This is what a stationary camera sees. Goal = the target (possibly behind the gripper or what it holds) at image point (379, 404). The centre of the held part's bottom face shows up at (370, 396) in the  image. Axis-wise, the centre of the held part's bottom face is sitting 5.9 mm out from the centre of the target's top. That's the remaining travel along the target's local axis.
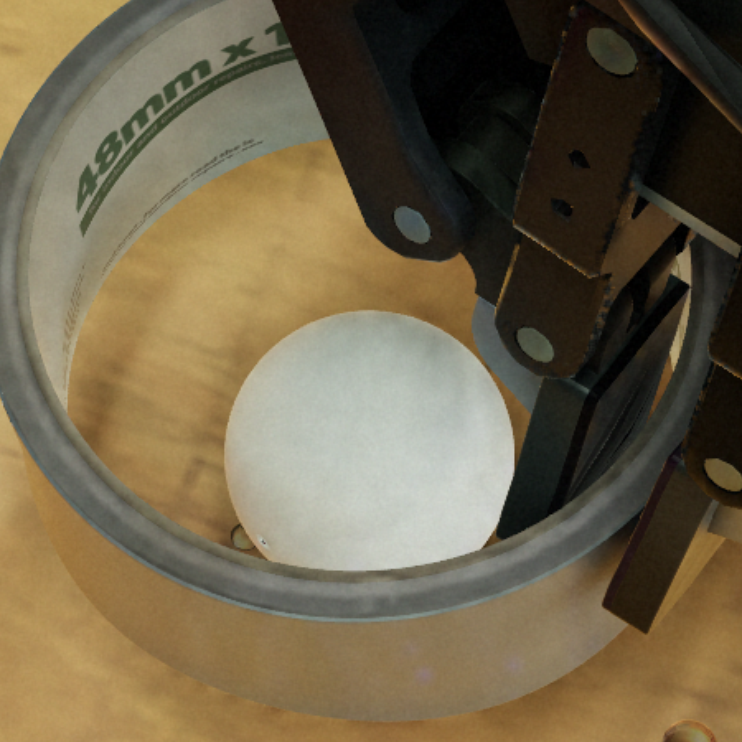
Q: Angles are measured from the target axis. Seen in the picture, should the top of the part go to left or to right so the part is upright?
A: right

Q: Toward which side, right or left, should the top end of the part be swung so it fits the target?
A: right

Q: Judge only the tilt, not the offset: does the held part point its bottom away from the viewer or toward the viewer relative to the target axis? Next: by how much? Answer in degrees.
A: away, 2 degrees

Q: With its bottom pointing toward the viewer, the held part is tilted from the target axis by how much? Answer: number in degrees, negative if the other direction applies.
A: -2

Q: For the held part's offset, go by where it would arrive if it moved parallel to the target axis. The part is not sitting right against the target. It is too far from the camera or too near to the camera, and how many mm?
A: Too near to the camera, by 1 mm.

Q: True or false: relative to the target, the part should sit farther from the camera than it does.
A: True
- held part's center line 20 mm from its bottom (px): (365, 340)
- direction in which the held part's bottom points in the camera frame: [0.02, 0.30, 0.95]
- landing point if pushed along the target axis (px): (367, 412)
